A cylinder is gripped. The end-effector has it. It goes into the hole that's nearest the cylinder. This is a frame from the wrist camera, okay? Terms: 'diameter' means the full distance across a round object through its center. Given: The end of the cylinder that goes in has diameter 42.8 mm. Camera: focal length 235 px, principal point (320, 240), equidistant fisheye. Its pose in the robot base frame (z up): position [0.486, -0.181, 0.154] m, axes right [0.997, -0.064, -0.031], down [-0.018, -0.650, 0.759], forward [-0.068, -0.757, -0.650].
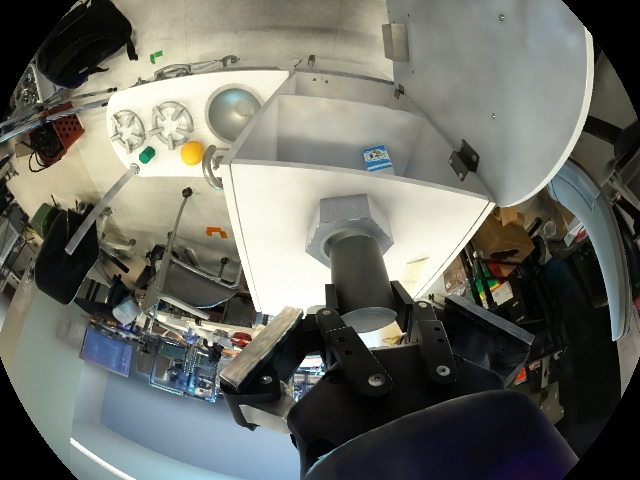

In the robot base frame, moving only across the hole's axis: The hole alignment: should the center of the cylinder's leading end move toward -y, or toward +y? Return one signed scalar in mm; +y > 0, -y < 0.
-2.8
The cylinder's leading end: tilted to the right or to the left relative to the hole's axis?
left
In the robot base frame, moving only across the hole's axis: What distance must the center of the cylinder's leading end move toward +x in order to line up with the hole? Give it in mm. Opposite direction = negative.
-4.4
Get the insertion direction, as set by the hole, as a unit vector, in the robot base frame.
[0.00, 0.00, -1.00]
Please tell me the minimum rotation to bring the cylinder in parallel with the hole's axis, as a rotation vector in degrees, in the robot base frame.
[3, -4, 0]
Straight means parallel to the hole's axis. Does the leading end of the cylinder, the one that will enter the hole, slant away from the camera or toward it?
away
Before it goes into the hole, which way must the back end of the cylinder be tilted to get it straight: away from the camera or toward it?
The back end must be tilted 2° away from the camera.
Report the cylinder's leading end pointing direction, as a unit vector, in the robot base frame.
[-0.07, -0.05, -1.00]
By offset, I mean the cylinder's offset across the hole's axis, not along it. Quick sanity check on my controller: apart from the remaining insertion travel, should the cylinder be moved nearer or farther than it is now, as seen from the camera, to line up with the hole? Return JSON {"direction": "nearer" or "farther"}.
{"direction": "farther"}
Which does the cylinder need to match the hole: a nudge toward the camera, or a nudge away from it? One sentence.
It needs a nudge away from the camera.
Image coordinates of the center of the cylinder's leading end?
(355, 252)
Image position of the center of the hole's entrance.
(349, 248)
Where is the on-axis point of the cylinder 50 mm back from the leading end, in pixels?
(364, 306)
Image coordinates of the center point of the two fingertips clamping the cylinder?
(361, 292)
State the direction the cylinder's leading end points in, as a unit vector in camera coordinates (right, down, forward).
[-0.04, -0.72, 0.69]
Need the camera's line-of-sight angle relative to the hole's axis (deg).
52 degrees
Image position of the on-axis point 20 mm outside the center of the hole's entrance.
(350, 267)
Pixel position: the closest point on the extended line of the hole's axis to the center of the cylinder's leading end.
(349, 254)
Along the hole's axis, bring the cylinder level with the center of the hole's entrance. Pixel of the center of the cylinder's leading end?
(354, 246)
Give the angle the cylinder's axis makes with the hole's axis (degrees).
5 degrees
